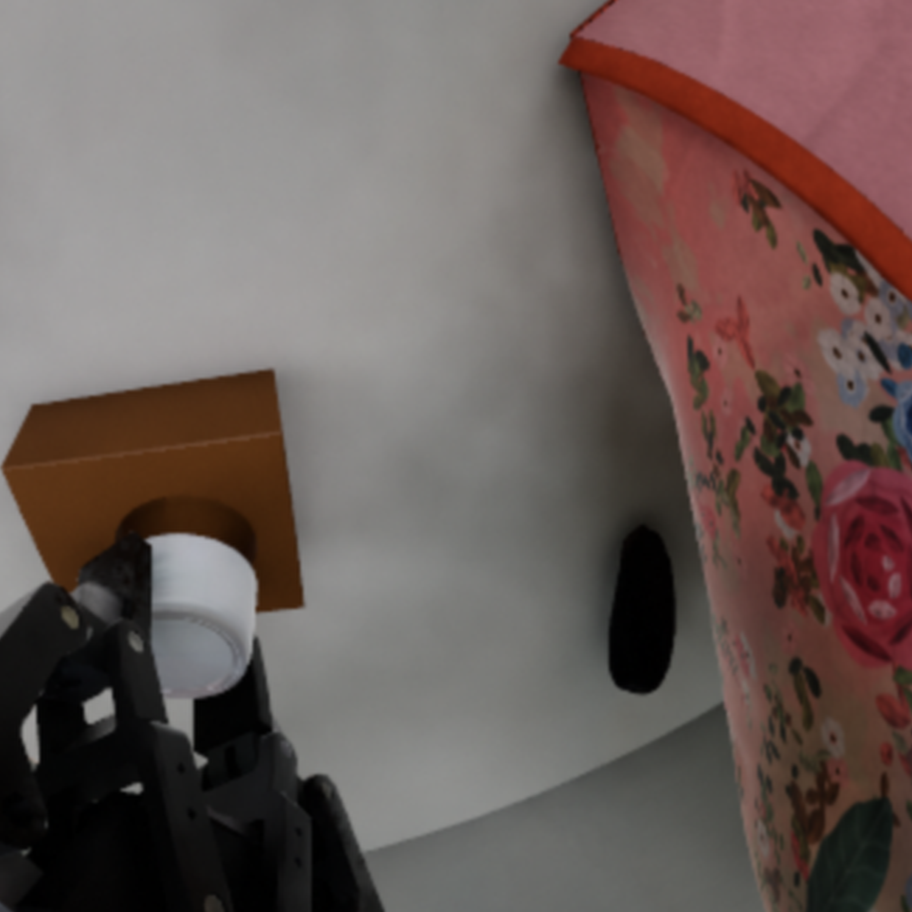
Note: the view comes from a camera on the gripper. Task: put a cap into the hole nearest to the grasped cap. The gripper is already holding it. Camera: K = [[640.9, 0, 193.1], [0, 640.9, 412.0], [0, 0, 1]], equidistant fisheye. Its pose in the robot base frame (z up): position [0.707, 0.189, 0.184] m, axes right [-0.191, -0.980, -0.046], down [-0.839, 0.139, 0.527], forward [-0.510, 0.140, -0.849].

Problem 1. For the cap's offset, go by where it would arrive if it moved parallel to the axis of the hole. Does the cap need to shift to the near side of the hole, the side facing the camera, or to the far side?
far
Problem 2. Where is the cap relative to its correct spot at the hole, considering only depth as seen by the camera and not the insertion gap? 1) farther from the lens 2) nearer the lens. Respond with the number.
2
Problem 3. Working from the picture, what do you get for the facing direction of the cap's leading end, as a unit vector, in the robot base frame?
[0.01, -0.03, -1.00]
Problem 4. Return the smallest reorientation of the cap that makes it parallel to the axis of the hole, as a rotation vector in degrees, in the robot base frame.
[2, 0, 0]
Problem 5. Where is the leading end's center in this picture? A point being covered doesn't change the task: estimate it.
x=182, y=587
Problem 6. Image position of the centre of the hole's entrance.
x=186, y=550
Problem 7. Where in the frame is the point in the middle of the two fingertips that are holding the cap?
x=171, y=599
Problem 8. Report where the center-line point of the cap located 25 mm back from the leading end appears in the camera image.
x=174, y=655
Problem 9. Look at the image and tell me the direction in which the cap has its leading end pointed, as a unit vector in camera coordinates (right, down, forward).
[0.07, -0.53, 0.84]
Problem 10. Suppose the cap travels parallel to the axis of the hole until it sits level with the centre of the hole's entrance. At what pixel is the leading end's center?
x=186, y=545
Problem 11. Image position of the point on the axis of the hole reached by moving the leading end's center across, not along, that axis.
x=182, y=592
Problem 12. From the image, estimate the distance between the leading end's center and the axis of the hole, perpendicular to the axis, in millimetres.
2.3 mm
